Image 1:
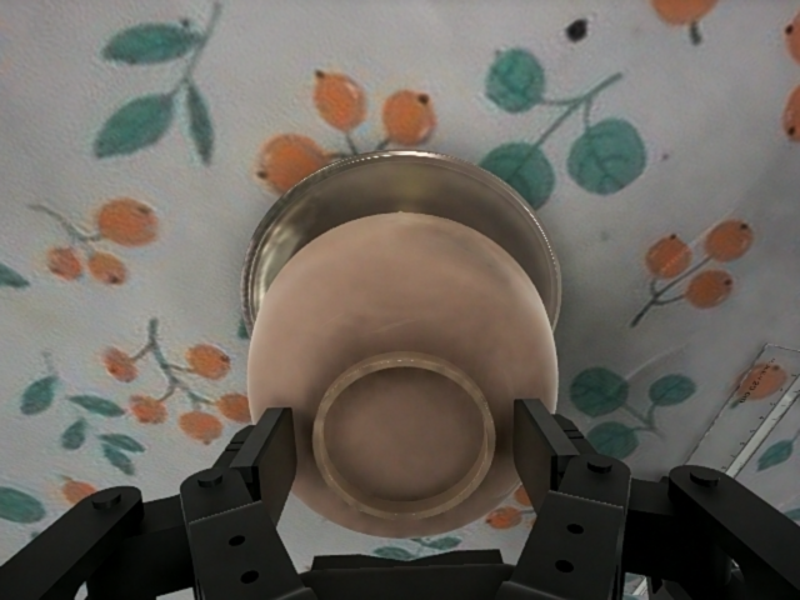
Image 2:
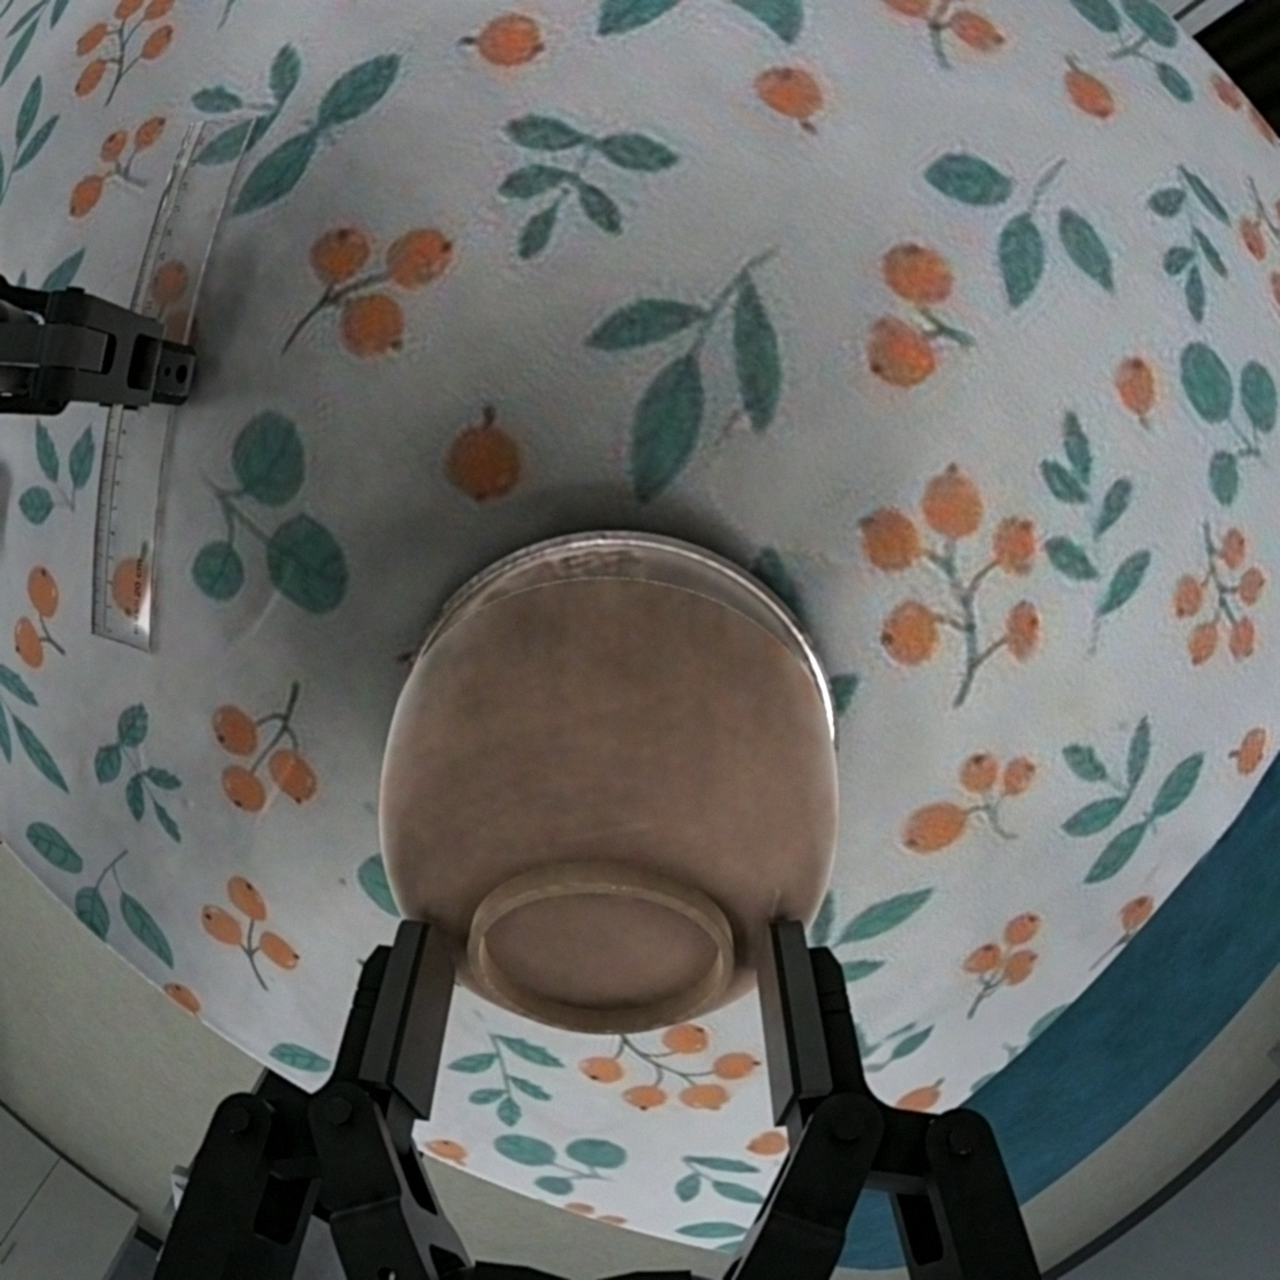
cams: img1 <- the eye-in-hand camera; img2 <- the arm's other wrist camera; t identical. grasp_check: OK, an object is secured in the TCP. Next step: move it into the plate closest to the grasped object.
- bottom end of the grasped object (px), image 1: [402, 362]
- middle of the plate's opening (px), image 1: [401, 312]
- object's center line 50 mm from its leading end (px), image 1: [403, 427]
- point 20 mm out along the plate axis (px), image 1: [401, 337]
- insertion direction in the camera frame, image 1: [-0.01, -0.49, 0.87]
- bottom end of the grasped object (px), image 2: [610, 788]
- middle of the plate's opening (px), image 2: [614, 764]
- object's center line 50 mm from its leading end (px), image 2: [601, 937]
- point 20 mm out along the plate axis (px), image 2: [611, 793]
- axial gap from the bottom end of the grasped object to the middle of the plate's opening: 29 mm
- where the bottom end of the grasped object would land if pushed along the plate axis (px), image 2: [614, 746]
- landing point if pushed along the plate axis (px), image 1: [401, 323]

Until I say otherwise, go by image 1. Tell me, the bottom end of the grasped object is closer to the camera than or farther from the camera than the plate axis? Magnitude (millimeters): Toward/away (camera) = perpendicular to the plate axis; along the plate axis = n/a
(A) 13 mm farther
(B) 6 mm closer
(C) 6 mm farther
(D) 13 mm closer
C

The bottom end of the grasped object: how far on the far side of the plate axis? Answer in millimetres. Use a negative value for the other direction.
6

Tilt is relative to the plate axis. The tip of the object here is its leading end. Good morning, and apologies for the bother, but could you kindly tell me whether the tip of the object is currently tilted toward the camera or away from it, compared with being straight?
Away

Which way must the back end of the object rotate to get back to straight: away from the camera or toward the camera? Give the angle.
Away from the camera, 13°

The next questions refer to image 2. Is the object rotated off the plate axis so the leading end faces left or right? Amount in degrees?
left, 1°
